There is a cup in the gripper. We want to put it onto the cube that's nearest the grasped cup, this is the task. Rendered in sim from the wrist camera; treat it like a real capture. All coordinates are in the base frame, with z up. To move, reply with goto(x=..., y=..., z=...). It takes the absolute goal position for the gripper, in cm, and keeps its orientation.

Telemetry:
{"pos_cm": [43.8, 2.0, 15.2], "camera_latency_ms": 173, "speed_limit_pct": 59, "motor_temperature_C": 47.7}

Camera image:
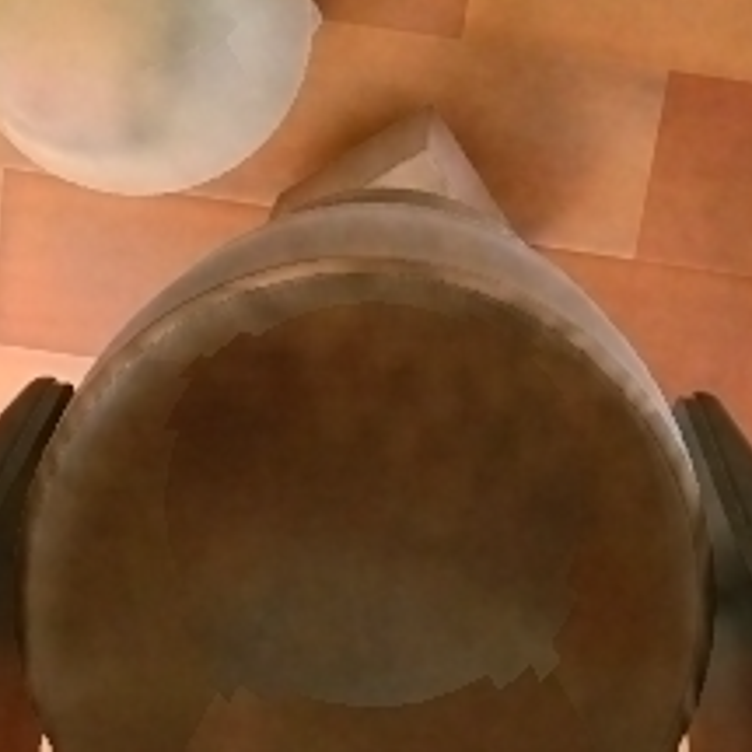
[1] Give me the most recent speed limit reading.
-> 59%

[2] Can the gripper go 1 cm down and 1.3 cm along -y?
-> goto(x=43.8, y=0.7, z=14.2)
